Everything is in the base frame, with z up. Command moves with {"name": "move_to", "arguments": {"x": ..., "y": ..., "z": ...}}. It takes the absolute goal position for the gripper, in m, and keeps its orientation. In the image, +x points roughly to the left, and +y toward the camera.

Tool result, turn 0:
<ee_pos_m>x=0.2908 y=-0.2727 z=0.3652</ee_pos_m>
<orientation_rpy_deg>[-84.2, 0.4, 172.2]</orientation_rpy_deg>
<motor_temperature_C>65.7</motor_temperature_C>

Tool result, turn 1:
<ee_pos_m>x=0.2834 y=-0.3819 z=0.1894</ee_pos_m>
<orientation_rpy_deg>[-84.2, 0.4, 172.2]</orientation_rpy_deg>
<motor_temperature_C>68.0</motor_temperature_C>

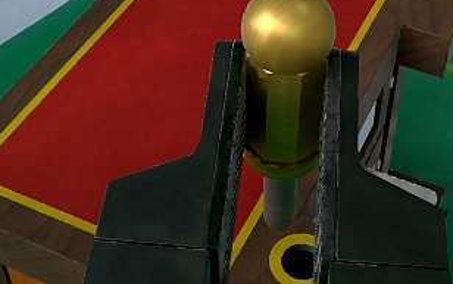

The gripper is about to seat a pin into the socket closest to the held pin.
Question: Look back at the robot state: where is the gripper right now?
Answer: x=0.2834 y=-0.3819 z=0.1894
